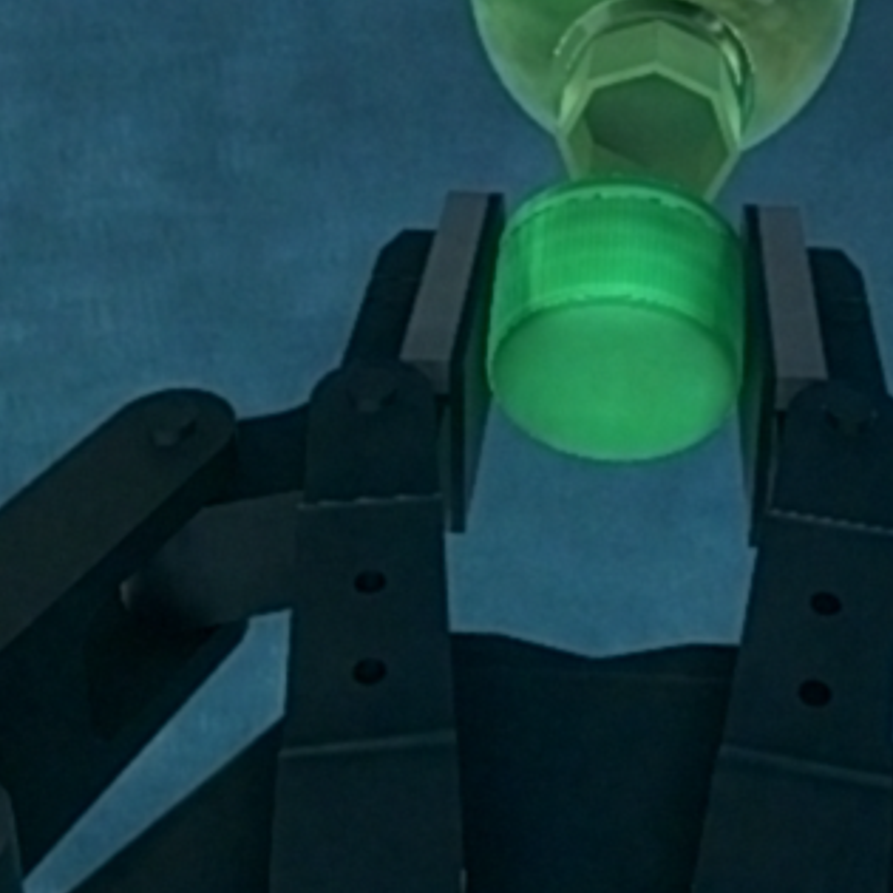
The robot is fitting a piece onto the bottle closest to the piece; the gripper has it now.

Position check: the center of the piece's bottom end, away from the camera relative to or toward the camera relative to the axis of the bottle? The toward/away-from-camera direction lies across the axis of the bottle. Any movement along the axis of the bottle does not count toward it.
Away

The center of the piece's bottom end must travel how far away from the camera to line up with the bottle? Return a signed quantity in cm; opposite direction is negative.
-0.37

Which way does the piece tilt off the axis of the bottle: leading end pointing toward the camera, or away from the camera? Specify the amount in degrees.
Toward, 14°
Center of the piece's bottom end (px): (621, 265)
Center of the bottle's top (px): (648, 145)
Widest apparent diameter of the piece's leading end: 250 px
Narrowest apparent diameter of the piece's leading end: 176 px
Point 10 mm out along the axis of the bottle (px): (645, 181)
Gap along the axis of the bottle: 2.50 cm
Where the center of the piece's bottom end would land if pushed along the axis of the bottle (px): (631, 168)
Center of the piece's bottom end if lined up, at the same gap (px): (640, 241)
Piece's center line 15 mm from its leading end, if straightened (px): (614, 335)
